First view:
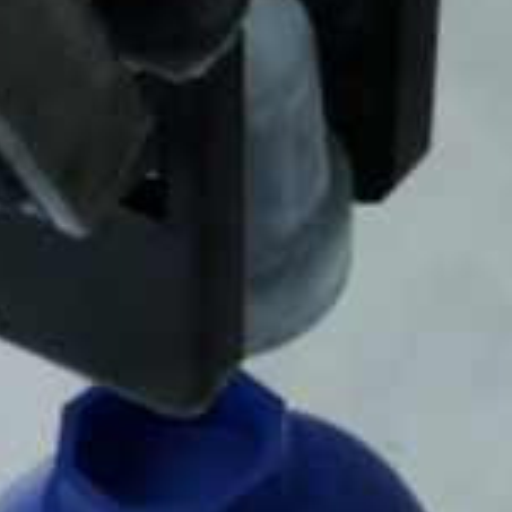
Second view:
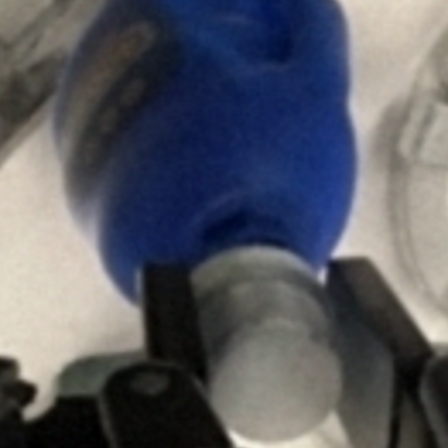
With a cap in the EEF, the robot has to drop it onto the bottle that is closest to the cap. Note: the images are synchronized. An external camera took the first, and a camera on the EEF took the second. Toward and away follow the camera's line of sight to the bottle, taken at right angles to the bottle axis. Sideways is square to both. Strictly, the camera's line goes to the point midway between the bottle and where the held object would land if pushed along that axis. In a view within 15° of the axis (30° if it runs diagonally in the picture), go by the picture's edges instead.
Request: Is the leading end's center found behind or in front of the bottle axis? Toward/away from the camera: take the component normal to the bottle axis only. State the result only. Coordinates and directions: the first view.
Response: Behind

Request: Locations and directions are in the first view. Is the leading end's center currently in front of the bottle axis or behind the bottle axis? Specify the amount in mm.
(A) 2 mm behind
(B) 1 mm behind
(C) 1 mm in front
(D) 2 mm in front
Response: A
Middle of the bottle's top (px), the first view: (169, 435)
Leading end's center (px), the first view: (195, 261)
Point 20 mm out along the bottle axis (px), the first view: (138, 256)
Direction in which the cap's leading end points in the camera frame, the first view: [-0.02, 0.69, 0.73]
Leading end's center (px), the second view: (250, 315)
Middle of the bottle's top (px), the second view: (252, 277)
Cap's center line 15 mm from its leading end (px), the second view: (266, 359)
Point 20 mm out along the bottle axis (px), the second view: (278, 337)
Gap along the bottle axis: 17 mm
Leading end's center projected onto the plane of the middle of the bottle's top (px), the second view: (230, 265)
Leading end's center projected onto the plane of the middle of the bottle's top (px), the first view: (220, 412)
